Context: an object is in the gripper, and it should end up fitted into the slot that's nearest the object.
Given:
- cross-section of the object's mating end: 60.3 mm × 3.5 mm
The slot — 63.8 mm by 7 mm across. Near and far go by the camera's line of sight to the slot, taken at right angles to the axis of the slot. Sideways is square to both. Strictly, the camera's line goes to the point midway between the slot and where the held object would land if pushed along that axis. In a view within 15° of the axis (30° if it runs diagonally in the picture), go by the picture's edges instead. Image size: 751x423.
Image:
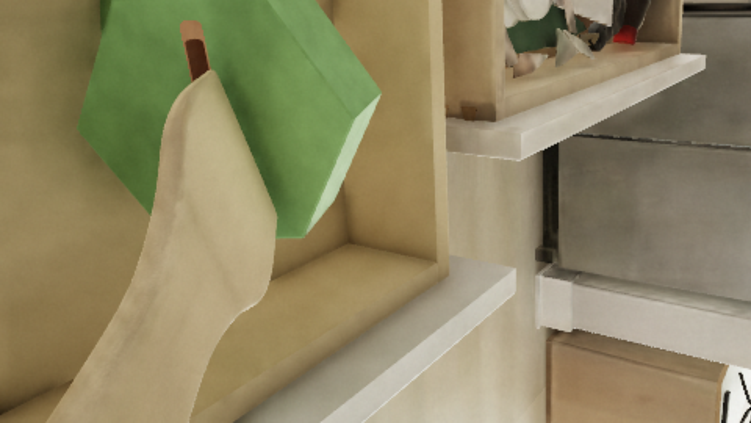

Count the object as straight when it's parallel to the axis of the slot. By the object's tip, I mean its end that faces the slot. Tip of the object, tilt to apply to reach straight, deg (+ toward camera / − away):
18.4°
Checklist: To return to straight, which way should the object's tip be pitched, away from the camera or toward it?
The tip should be pitched 18.4° toward the camera.
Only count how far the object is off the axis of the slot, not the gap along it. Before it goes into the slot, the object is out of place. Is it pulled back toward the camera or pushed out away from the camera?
Pulled back
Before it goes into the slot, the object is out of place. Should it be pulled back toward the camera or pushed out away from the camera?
Pushed out
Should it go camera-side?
No.
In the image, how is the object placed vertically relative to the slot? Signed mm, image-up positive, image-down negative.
-12.7 mm
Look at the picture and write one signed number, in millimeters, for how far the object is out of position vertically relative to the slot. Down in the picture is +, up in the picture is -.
+12.7 mm
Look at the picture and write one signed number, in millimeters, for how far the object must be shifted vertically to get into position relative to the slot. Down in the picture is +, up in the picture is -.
-12.7 mm
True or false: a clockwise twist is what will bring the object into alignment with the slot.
True
